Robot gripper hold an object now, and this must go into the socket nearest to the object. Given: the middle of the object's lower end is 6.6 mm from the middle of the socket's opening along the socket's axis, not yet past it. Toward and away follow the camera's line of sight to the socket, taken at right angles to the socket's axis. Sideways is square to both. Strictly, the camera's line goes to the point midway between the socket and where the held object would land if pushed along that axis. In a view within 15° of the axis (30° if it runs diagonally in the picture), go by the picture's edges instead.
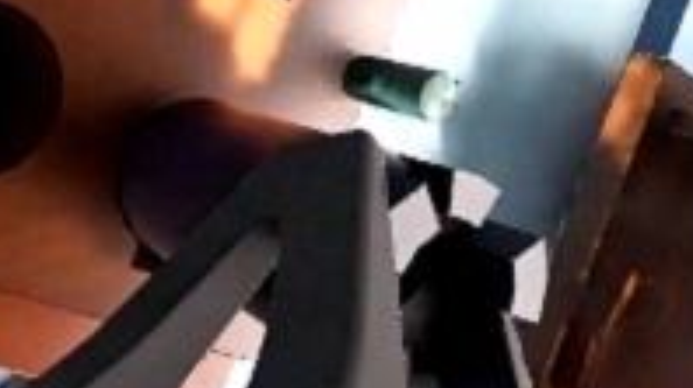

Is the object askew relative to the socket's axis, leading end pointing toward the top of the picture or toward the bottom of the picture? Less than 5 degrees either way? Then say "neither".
neither
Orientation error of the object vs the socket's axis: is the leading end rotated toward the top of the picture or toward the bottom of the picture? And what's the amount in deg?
down, 2 degrees
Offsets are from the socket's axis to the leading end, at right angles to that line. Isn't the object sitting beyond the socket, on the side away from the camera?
No
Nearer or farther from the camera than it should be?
nearer
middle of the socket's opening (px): [188, 188]
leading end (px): [196, 179]
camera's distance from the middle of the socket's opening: 16.3 cm
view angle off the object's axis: 31 degrees
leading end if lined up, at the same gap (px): [205, 198]
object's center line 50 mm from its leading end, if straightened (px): [379, 282]
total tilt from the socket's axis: 3 degrees
